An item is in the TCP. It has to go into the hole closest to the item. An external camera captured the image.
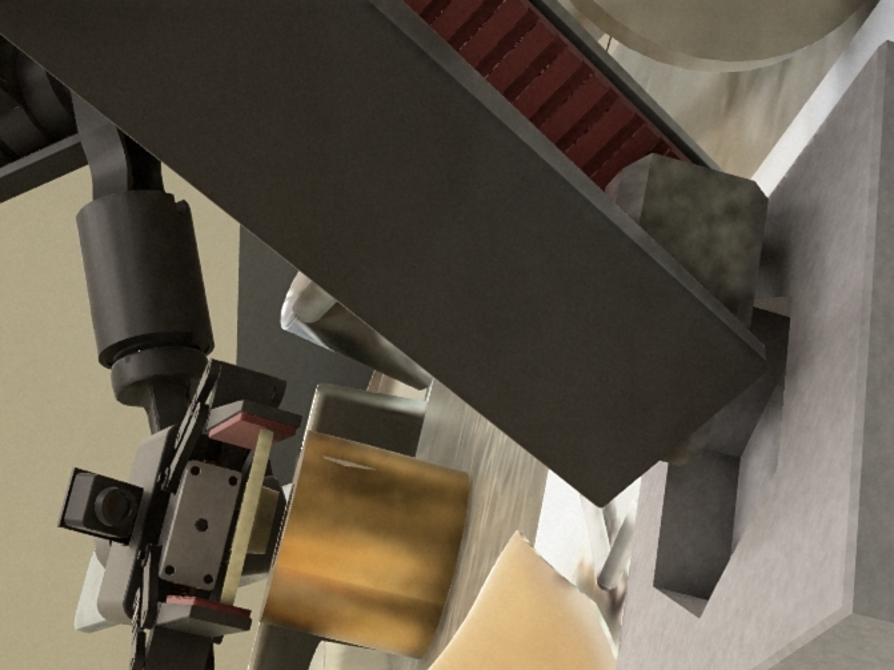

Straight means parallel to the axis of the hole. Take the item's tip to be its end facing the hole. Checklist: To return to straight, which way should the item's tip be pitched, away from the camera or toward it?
The tip should be pitched 6° away from the camera.

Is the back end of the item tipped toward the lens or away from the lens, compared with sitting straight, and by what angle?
Away from the lens, 6°

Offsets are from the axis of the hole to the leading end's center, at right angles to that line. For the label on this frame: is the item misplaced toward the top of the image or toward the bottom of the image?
Top

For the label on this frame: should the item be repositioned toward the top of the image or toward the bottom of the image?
Bottom
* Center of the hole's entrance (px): (717, 451)
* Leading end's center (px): (719, 331)
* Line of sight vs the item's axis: 80 deg
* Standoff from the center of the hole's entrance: 3 mm
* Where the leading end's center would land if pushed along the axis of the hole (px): (746, 338)
